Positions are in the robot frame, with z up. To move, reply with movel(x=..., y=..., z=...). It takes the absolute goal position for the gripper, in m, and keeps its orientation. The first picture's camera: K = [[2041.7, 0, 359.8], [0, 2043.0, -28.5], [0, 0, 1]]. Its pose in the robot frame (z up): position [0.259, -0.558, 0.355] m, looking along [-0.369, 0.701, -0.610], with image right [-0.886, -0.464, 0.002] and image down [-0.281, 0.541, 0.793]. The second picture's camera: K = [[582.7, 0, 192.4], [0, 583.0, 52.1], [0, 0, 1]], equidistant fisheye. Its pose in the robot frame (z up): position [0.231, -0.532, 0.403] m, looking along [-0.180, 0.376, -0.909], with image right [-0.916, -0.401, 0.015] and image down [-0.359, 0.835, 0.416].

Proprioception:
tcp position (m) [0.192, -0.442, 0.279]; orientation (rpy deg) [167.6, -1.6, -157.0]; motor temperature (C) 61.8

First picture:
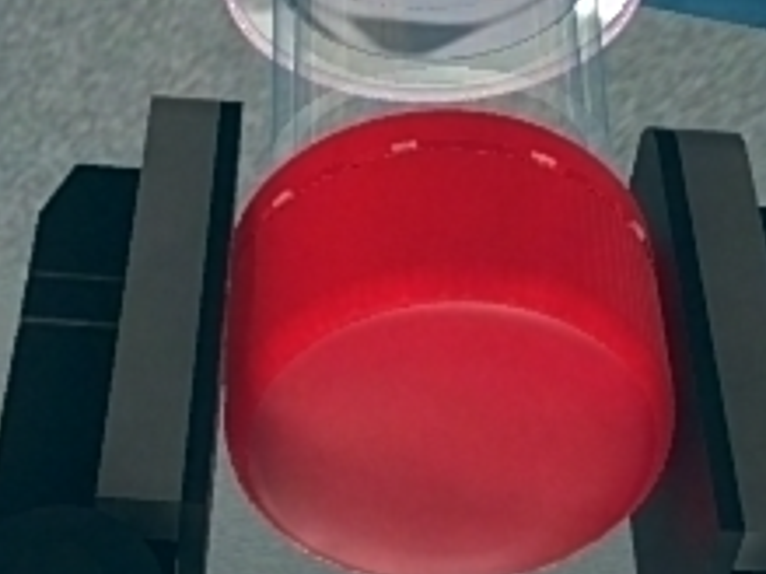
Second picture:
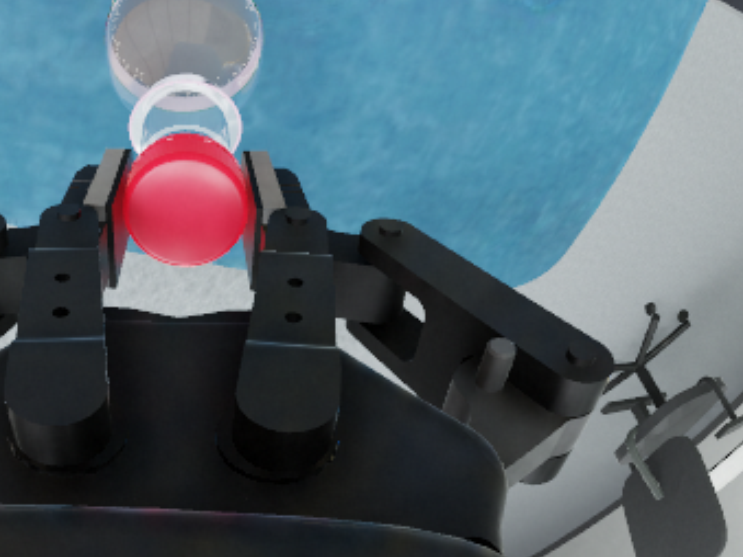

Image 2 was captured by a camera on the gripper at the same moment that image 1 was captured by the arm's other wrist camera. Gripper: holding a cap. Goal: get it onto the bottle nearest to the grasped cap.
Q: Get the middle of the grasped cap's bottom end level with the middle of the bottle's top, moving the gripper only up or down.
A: movel(x=0.192, y=-0.442, z=0.272)
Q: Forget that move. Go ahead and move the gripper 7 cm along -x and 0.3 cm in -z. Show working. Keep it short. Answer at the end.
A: Now at [0.192, -0.442, 0.279]
Move by [-0.070, 0.000, -0.003]
x: 0.192 - 0.070 = 0.122
y: -0.442 + 0.000 = -0.442
z: 0.279 - 0.003 = 0.276
Answer: movel(x=0.122, y=-0.442, z=0.276)
